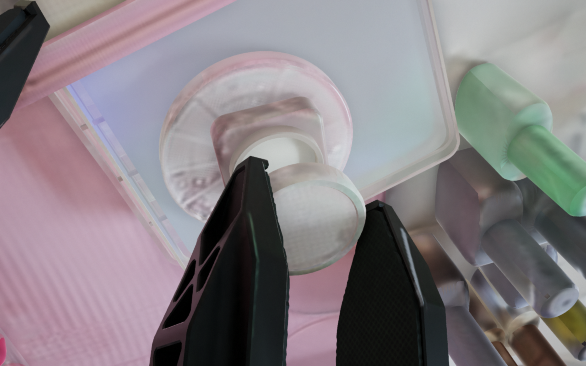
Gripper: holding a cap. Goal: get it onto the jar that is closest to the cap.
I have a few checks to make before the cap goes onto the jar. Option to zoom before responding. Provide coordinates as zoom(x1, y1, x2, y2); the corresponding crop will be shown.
zoom(140, 40, 390, 290)
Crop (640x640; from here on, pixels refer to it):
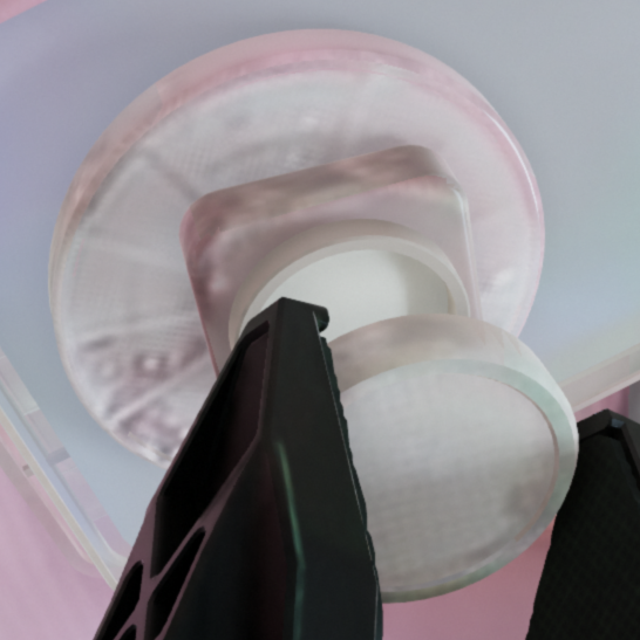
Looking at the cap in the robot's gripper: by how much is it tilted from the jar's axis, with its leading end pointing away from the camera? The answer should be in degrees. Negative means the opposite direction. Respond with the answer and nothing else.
1
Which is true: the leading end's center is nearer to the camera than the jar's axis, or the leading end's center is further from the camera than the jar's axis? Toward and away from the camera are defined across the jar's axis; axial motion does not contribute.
nearer
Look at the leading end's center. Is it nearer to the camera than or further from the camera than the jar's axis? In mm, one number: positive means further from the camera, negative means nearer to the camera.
-2.1
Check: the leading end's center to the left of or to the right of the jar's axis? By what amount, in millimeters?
left, 0.3 mm
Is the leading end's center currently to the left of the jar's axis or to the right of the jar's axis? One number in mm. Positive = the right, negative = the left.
-0.3
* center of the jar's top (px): [356, 337]
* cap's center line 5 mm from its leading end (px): [419, 478]
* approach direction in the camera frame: [-0.28, -0.57, 0.77]
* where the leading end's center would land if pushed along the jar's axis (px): [347, 324]
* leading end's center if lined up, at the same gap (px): [413, 458]
